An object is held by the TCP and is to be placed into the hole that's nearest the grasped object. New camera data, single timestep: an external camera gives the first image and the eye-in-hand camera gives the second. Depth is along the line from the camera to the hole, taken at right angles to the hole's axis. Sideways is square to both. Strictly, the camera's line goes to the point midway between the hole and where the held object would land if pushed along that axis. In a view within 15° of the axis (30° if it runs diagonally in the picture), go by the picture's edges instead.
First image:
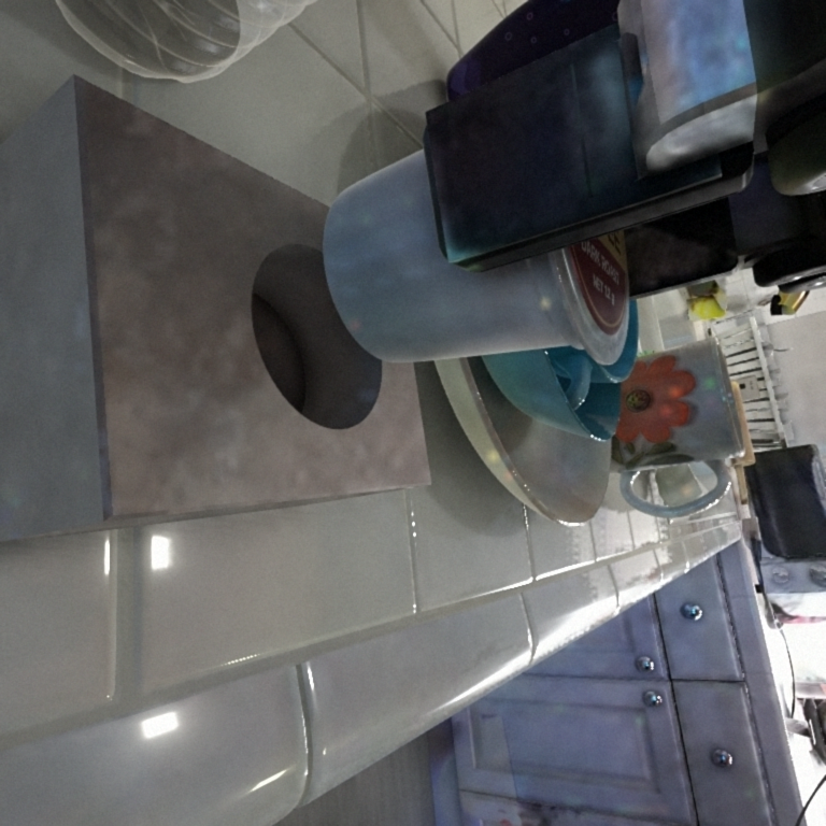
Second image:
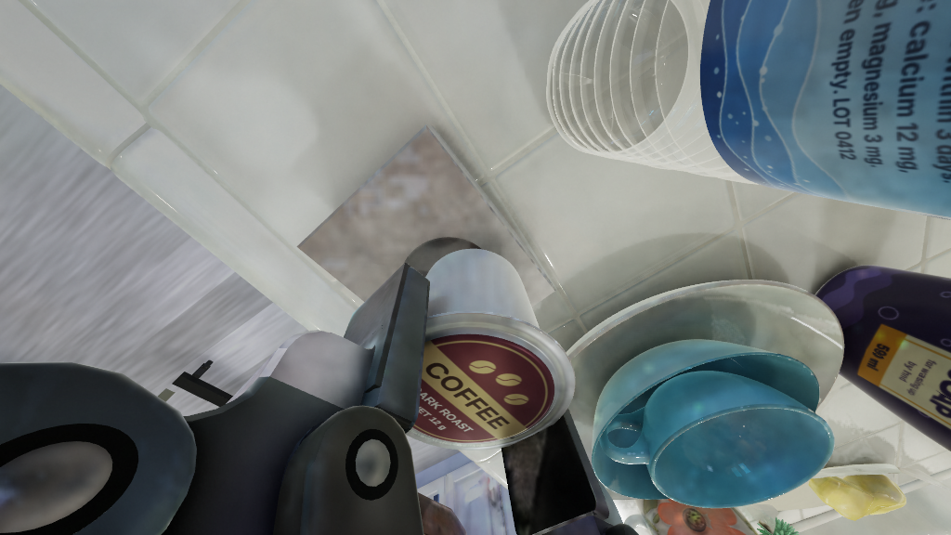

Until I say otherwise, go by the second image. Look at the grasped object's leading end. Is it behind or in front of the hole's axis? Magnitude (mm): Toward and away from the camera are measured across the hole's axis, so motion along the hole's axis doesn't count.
3 mm in front
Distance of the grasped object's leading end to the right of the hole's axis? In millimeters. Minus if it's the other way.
10
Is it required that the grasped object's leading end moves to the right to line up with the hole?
no
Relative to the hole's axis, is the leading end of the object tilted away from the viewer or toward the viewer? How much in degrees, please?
3 degrees toward
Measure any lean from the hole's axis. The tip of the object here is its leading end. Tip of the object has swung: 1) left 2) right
2
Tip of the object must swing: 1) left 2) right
1
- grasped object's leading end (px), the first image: [378, 276]
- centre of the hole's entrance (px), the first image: [325, 336]
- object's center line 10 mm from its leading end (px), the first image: [418, 265]
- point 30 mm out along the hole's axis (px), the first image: [442, 293]
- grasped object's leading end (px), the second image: [473, 290]
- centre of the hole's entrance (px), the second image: [448, 282]
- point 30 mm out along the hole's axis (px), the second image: [448, 325]
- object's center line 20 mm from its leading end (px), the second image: [472, 325]
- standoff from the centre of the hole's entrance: 14 mm
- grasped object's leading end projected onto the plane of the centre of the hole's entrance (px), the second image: [470, 273]
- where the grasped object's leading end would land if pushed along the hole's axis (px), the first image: [328, 297]
